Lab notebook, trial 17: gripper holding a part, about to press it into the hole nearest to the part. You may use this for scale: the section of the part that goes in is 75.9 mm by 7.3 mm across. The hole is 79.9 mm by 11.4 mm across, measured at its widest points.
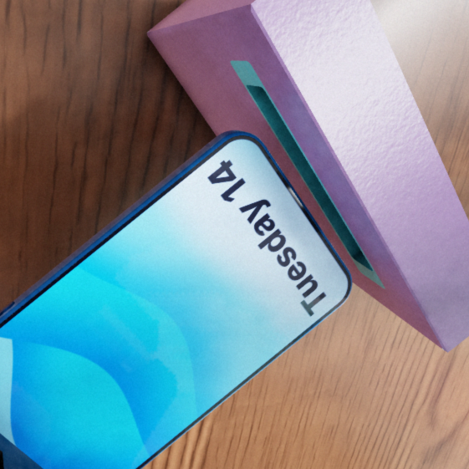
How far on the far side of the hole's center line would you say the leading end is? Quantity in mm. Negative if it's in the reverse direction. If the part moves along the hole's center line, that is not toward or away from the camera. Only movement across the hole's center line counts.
4.1
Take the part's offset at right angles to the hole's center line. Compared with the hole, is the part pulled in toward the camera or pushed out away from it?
Pushed out
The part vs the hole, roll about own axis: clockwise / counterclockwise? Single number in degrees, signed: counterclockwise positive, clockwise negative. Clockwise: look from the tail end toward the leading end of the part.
4.9
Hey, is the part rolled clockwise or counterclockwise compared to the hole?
counterclockwise
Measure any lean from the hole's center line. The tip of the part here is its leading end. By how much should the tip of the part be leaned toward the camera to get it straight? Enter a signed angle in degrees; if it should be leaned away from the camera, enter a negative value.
1.6°
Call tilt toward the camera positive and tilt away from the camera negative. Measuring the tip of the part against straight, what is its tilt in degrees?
-1.6°
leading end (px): (304, 208)
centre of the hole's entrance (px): (314, 184)
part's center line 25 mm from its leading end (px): (246, 255)
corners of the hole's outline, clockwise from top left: (245, 84), (262, 86), (374, 272), (352, 258)
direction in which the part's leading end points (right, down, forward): [0.78, -0.63, 0.01]
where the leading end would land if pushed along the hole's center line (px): (319, 196)
